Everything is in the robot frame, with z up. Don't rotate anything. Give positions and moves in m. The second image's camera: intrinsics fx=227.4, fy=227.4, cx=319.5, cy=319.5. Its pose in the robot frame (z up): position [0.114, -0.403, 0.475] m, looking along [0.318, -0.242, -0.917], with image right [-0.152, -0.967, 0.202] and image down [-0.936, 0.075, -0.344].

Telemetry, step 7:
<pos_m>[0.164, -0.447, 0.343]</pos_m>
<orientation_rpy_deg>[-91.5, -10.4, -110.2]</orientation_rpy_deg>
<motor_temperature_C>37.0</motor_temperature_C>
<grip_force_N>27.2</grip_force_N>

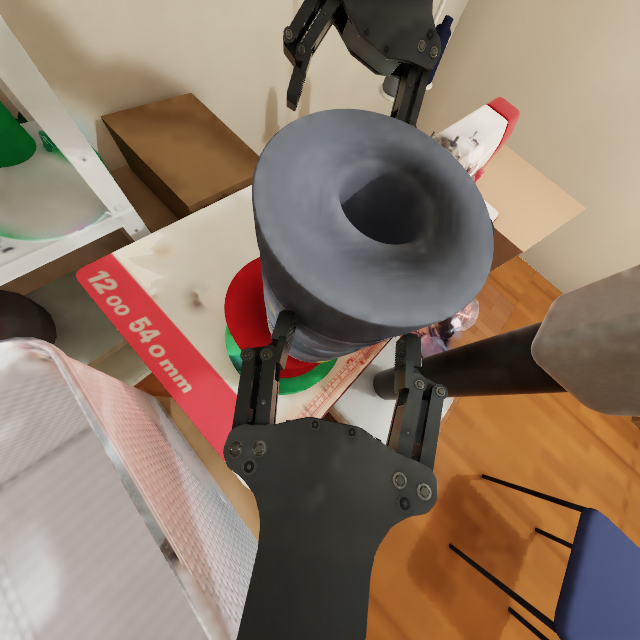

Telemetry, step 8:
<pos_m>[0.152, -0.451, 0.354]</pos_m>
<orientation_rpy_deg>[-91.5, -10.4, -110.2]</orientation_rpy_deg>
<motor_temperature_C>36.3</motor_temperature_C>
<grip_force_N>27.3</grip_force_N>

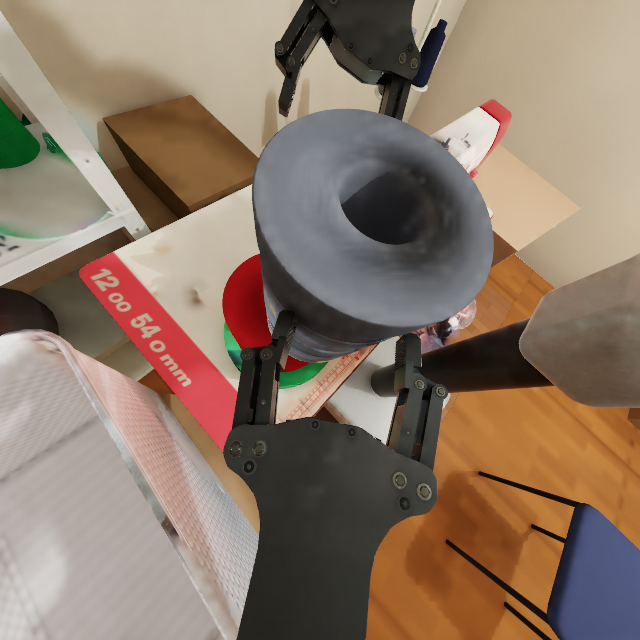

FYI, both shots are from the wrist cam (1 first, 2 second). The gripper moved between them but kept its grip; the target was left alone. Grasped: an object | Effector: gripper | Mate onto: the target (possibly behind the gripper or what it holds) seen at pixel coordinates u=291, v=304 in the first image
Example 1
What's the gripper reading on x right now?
0.152

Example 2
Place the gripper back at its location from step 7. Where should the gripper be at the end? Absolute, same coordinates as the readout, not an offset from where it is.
[0.164, -0.447, 0.343]

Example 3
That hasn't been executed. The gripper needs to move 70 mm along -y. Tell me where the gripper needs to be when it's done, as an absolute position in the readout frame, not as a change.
[0.152, -0.521, 0.354]

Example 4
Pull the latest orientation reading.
[-91.5, -10.4, -110.2]
